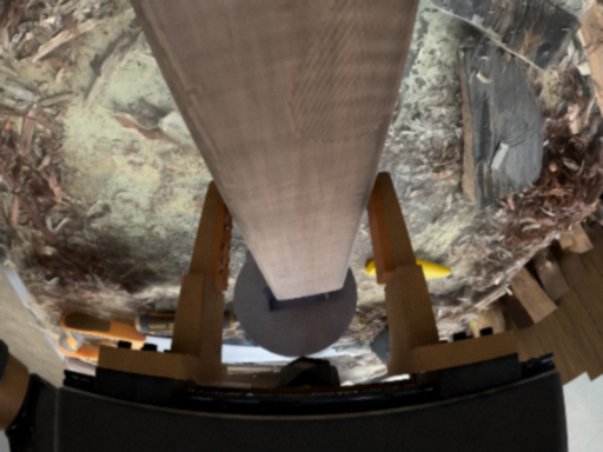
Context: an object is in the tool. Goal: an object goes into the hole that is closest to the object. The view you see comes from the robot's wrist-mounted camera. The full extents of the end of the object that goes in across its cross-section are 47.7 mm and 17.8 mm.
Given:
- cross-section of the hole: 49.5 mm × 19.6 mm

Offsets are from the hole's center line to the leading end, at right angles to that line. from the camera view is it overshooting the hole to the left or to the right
to the right

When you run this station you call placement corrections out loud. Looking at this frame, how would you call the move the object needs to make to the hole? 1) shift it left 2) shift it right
1

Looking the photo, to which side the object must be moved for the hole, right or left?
Left

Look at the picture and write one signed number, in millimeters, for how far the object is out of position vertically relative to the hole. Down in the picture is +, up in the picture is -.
-4 mm

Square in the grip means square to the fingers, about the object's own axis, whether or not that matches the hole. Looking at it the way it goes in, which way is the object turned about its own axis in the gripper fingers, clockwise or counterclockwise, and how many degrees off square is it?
8° counterclockwise

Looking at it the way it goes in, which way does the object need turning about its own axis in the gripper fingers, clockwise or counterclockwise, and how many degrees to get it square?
8° clockwise
